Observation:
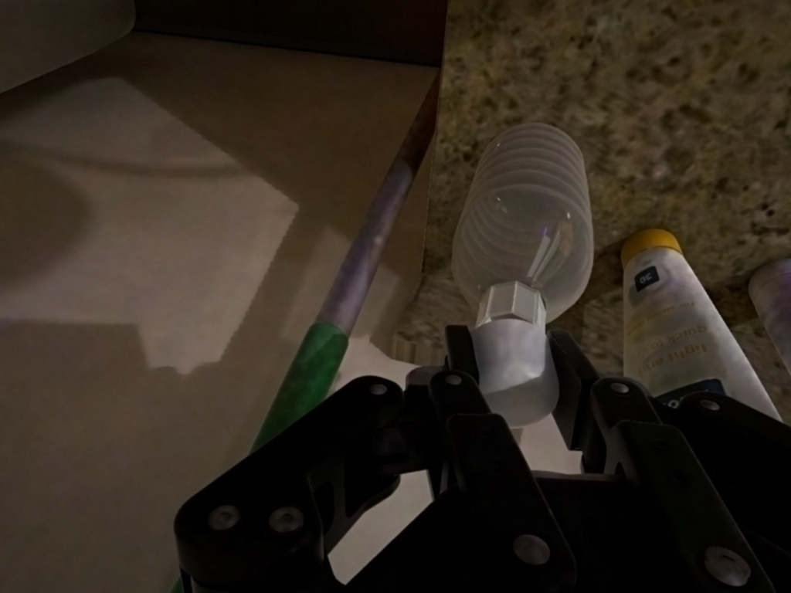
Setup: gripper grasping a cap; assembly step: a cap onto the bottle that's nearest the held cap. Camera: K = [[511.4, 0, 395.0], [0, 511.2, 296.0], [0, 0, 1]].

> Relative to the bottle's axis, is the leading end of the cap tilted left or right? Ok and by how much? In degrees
12 degrees left
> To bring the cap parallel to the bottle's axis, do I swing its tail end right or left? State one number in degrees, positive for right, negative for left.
-12
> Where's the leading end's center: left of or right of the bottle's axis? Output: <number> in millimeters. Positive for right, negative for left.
-0.5
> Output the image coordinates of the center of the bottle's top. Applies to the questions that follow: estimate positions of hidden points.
(508, 337)
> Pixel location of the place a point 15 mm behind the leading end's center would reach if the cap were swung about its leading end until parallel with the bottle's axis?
(500, 382)
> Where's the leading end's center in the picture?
(505, 351)
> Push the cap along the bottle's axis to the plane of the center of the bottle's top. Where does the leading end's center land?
(506, 338)
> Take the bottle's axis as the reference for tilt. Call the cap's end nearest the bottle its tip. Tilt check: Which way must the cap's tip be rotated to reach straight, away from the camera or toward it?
The tip must be rotated 4° away from the camera.
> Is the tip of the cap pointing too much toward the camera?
Yes
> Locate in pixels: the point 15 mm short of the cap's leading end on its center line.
(511, 385)
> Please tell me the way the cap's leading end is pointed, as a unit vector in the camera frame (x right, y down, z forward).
[0.05, -0.62, 0.79]
